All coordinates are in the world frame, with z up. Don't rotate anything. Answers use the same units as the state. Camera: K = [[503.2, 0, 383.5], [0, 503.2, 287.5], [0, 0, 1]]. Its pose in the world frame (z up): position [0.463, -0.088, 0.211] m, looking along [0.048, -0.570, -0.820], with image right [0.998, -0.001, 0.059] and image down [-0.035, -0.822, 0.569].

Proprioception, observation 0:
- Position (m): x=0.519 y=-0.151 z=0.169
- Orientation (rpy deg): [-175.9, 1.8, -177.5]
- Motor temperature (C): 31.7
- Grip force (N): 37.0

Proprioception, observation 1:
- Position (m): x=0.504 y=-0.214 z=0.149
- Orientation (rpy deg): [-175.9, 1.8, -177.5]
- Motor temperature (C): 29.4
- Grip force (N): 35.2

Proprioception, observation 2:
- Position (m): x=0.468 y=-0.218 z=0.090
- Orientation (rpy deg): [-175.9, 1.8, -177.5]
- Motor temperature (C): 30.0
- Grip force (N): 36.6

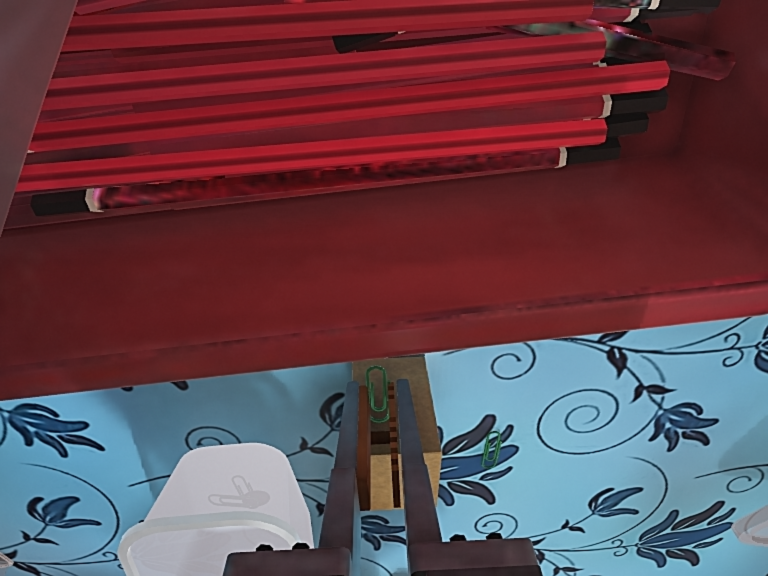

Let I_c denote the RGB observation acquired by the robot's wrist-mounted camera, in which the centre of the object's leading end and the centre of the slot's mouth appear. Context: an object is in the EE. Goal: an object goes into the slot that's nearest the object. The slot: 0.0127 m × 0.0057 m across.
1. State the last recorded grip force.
36.6 N
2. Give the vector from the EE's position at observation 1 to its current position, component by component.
x=-0.036 y=-0.004 z=-0.059
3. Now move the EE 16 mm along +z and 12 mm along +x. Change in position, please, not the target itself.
x=0.012 y=0.000 z=0.016
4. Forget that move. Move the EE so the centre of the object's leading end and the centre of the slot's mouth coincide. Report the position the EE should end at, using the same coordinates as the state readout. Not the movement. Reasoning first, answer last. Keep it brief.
Now at x=0.468 y=-0.218 z=0.090
Move by x=0.000 y=-0.006 z=0.002
x: 0.468 + 0.000 = 0.468
y: -0.218 - 0.006 = -0.224
z: 0.090 + 0.002 = 0.092
Final answer: x=0.468 y=-0.224 z=0.092
